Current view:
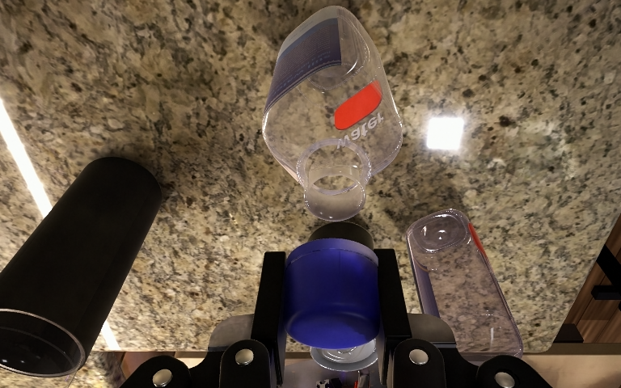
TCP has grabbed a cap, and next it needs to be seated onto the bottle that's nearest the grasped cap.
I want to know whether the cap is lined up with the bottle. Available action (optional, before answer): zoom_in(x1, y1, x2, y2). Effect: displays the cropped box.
zoom_in(160, 120, 410, 370)
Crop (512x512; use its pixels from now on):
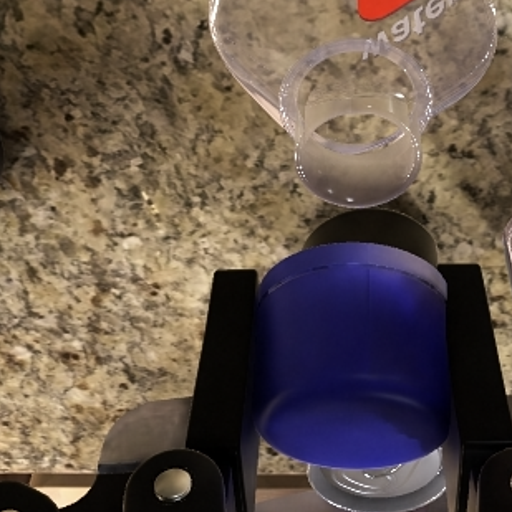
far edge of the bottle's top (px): [359, 208]
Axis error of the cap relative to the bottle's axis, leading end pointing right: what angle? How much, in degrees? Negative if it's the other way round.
1
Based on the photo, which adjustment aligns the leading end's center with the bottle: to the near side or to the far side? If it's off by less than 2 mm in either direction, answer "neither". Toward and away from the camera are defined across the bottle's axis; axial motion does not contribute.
neither
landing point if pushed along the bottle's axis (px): [349, 157]
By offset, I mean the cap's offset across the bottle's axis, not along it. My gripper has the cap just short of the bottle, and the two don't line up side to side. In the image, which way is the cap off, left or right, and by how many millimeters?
Left, 1.7 mm
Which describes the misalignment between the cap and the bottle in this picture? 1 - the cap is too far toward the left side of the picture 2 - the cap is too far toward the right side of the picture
1
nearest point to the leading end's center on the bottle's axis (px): [363, 298]
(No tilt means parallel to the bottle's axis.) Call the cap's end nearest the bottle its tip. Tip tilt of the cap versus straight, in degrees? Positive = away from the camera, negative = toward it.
-12°
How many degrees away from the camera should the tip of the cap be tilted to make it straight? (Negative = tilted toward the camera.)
12°
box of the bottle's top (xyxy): [294, 105, 422, 207]
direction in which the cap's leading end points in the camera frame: [0.03, -0.75, 0.67]
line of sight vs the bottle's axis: 37 degrees
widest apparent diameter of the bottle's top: 129 px
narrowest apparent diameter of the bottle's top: 102 px
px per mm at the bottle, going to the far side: 4.1
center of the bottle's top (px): [357, 159]
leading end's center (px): [353, 296]
